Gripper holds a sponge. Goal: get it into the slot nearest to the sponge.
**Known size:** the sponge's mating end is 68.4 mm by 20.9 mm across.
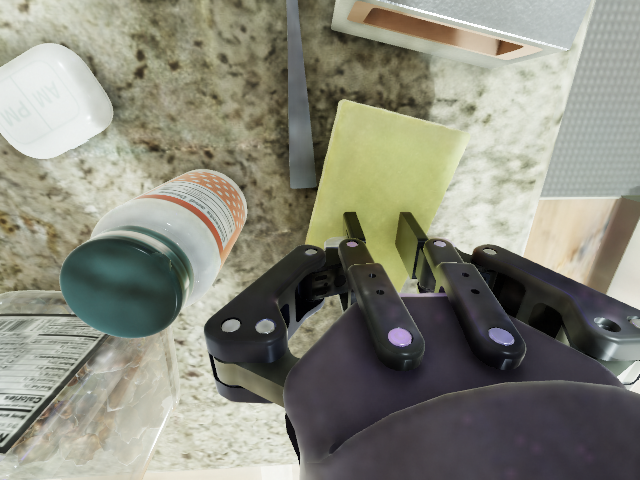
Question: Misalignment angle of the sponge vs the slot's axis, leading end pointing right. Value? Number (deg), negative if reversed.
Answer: 4
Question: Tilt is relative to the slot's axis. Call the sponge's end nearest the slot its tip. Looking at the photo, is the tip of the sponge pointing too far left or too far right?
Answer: It's pointing too far right.
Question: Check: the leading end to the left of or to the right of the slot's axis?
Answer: left
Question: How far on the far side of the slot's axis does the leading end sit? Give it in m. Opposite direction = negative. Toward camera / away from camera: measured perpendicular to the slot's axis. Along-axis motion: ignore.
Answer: 0.0046
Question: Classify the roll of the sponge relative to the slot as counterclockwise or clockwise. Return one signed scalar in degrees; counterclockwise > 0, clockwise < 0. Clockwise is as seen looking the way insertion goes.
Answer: 1
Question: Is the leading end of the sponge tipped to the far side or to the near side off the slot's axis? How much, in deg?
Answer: 5° to the near side
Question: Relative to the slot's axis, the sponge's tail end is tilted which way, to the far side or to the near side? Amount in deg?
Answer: 5° to the far side
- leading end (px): x=405, y=115
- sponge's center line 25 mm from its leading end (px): x=388, y=162
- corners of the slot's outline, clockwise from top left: x=372, y=6, x=526, y=46, x=496, y=56, x=362, y=22
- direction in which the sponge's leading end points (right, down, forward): [0.23, -0.86, -0.46]
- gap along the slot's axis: 0.0355 m
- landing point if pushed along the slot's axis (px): x=427, y=35
